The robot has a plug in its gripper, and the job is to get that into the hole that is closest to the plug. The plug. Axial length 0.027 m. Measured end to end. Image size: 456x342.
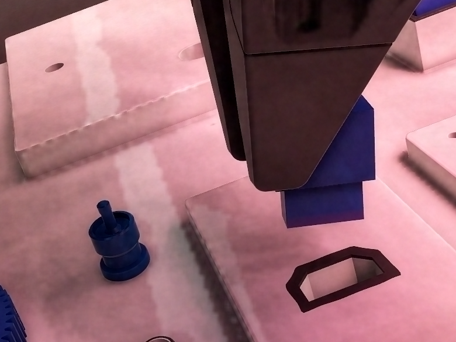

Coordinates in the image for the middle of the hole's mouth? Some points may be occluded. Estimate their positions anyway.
(337,274)
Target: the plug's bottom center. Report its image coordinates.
(321,215)
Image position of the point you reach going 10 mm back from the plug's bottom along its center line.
(319,175)
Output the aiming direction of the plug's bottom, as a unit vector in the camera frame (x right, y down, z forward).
[0.14, 0.93, 0.35]
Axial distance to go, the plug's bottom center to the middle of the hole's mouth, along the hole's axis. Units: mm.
16.0 mm
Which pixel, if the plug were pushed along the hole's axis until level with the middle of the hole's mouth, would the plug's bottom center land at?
(335,270)
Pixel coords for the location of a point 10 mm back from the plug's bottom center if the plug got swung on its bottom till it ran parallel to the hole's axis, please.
(311,178)
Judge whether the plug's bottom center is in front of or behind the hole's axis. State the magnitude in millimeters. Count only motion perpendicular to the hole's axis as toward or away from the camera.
behind, 1.6 mm
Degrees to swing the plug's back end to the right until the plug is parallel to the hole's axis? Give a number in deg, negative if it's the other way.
-10
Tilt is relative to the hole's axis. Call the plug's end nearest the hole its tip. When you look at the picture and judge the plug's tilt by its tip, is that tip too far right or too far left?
The tip is too far left.
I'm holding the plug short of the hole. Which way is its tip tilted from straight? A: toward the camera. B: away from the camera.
A
